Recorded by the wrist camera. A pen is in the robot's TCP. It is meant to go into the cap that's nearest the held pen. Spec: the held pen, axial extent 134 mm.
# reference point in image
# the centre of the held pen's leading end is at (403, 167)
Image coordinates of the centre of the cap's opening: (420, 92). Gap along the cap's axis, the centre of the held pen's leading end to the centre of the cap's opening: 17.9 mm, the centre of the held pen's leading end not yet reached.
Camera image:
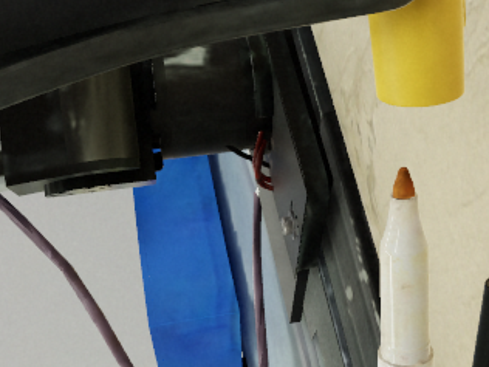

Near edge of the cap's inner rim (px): (422, 105)
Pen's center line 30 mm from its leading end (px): (405, 333)
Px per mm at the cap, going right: 8.2
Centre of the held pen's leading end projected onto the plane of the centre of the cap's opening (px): (394, 56)
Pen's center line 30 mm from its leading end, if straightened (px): (416, 324)
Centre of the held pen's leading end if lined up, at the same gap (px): (429, 219)
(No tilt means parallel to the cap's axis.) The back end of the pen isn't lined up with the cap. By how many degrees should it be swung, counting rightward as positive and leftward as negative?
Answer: +3.6°
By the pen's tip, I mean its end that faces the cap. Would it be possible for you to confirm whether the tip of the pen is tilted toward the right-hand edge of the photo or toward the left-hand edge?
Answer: It is tilted toward the right-hand edge.
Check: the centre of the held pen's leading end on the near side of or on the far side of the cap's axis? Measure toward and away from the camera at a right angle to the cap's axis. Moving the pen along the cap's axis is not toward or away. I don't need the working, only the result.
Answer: Far side
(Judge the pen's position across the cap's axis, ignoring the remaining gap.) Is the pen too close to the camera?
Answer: No.
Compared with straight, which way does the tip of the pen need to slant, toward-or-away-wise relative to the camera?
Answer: Toward the camera
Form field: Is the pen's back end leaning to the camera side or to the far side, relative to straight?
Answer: The back end leans 5.1° to the camera side.
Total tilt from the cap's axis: 6.2 degrees
